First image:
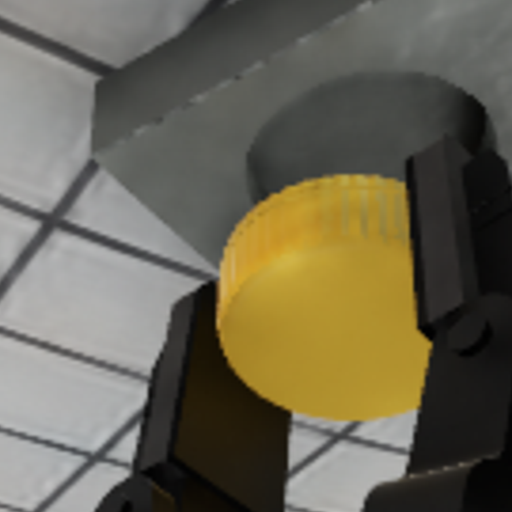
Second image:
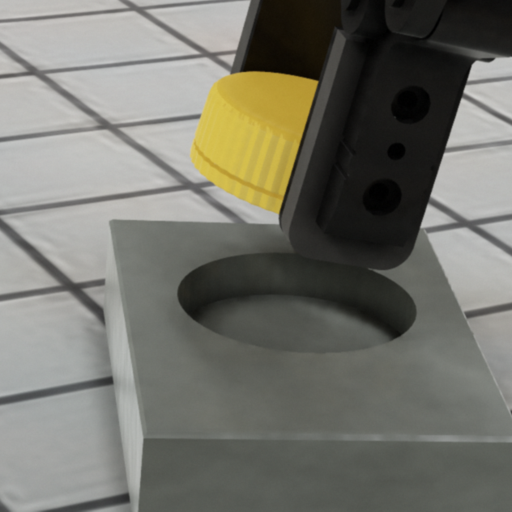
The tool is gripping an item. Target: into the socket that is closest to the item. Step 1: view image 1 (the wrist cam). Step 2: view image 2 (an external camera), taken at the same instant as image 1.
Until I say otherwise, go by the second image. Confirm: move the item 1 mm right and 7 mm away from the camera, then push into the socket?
No. That move goes the wrong way. Swing the item's rear end 10° left and 3° towards the camera, pivoting on its leading end. Move the item 1 mm right and 7 mm towards the camera. Then guide it straight in.
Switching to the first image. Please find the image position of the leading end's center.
[352, 277]
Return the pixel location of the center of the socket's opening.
[373, 168]
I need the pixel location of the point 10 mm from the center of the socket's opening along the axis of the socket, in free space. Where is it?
[382, 213]
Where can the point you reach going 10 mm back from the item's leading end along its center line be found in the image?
[352, 322]
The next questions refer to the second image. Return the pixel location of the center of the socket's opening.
[297, 300]
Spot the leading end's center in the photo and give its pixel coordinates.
[300, 183]
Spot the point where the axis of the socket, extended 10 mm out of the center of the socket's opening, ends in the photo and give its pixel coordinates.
[302, 247]
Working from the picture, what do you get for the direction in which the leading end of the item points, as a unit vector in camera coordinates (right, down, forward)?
[-0.28, 0.91, 0.30]
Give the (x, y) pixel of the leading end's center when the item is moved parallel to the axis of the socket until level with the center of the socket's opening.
[291, 284]
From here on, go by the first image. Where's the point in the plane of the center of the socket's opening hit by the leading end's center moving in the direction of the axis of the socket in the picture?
[337, 188]
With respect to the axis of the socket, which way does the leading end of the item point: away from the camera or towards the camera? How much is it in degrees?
away, 9°
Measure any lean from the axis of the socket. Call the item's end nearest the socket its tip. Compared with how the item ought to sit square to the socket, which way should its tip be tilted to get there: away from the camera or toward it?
Toward it
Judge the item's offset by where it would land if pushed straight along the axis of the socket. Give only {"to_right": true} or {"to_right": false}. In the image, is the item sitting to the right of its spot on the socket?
{"to_right": false}
